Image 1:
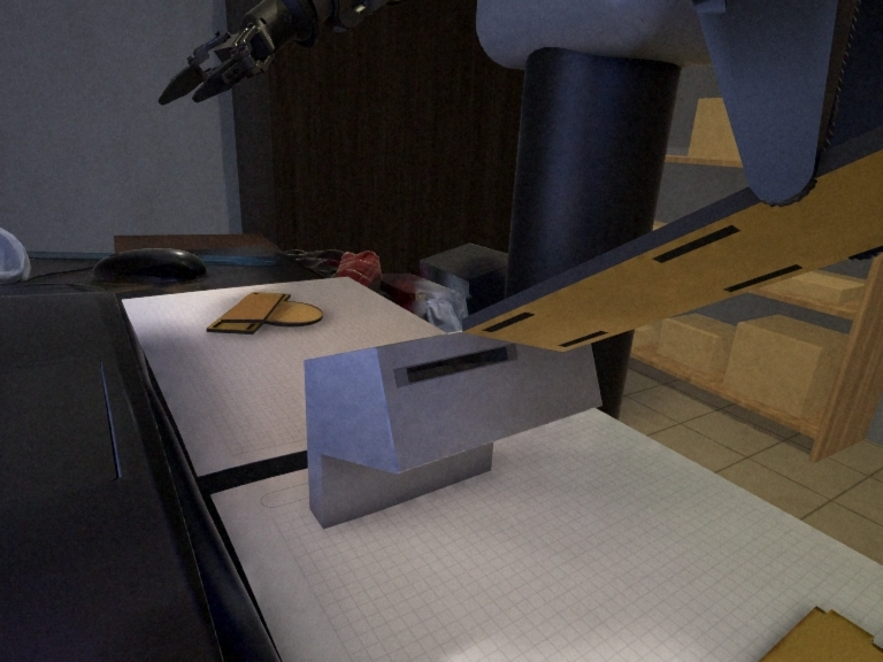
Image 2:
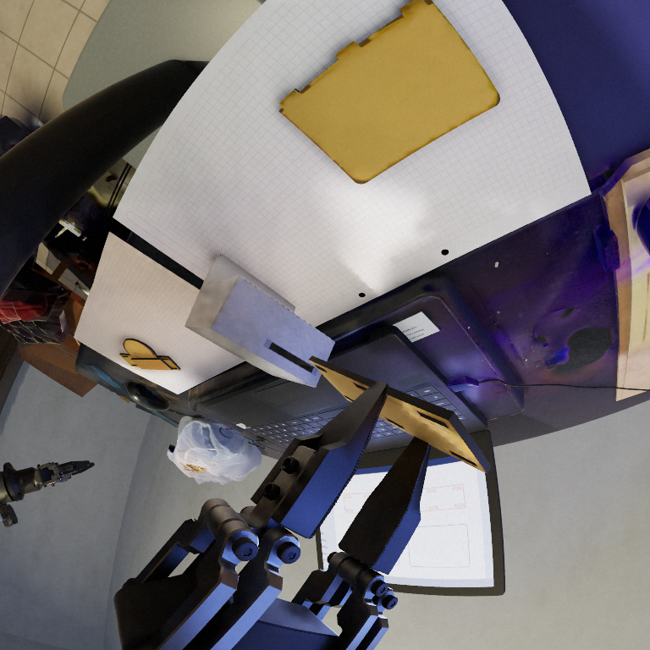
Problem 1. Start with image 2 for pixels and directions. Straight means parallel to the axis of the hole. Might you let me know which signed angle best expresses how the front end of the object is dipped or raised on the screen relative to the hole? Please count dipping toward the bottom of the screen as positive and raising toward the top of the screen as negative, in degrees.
-6.5°

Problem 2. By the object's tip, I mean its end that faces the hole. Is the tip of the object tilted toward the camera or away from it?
away

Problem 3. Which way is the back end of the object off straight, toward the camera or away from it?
Toward the camera, by 12.0°.

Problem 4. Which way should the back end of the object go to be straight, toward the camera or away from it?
Away from the camera, by 12.0°.

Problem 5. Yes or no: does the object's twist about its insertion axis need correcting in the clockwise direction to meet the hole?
No

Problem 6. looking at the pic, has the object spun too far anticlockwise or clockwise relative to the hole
clockwise

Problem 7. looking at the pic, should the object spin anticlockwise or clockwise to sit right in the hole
anticlockwise

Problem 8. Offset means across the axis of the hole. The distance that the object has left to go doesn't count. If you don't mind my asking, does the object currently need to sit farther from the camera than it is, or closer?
closer

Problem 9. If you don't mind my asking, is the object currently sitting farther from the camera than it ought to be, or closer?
farther

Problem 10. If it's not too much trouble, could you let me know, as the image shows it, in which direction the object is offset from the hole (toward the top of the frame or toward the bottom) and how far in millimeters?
Toward the bottom of the frame, 7 mm
